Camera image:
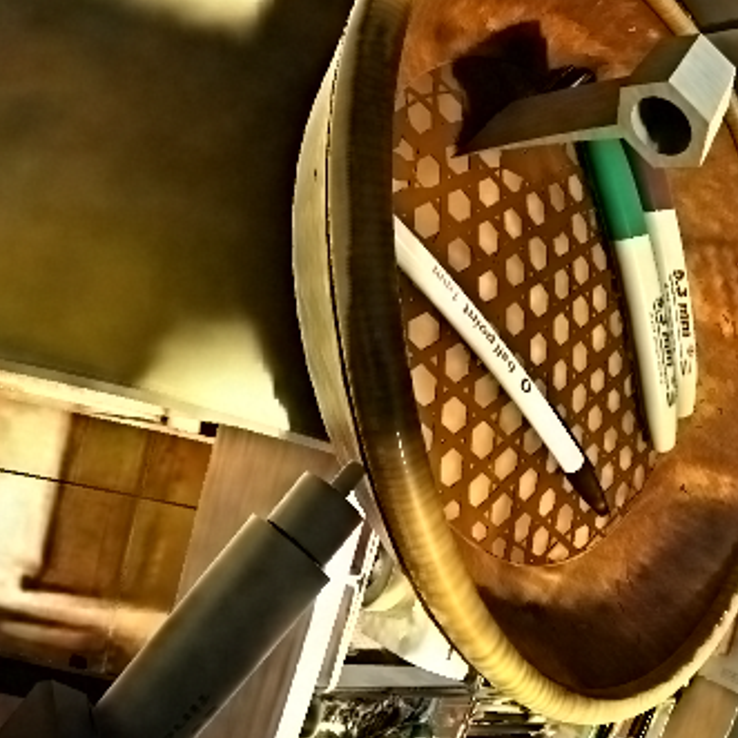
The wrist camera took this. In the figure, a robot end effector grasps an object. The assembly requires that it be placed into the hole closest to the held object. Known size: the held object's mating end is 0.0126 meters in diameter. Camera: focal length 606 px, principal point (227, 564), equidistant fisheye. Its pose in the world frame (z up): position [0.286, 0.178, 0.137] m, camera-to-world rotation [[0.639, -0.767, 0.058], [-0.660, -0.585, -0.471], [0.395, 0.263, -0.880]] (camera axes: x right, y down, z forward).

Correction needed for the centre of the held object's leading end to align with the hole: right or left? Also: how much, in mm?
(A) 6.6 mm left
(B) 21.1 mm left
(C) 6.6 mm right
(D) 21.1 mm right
C
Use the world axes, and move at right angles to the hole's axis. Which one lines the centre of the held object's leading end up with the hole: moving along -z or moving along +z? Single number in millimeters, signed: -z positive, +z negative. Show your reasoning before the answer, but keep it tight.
Move right ≈ 6.6 mm, along [0.00, -0.86, 0.51]
Move toward the bottom of the picture ≈ 3.8 mm, along [0.00, -0.51, -0.86]
z: 6.6 × 0.51 + 3.8 × -0.86 = 0.1 mm
Final answer: -0.1
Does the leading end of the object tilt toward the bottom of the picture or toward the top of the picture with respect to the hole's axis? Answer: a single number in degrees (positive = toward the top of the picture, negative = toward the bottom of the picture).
+5
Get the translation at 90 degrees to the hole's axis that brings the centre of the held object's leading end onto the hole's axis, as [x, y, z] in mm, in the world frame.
[0.0, -7.6, 0.1]
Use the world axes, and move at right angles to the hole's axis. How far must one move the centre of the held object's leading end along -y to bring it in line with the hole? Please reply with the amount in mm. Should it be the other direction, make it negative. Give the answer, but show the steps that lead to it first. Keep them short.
Move right ≈ 6.6 mm, along [0.00, -0.86, 0.51]
Move toward the bottom of the picture ≈ 3.8 mm, along [0.00, -0.51, -0.86]
y: 6.6 × -0.86 + 3.8 × -0.51 = -7.6 mm
Final answer: +7.6
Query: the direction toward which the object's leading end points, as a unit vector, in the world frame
[1.00, 0.03, 0.08]
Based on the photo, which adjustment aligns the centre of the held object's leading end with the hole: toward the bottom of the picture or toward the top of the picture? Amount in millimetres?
3.8 mm down
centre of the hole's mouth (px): (661, 126)
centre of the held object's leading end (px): (361, 463)
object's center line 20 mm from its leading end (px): (254, 588)
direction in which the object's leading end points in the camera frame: [0.65, -0.76, -0.03]
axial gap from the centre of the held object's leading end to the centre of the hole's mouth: 112.1 mm
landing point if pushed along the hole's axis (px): (645, 96)
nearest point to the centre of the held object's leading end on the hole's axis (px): (394, 503)
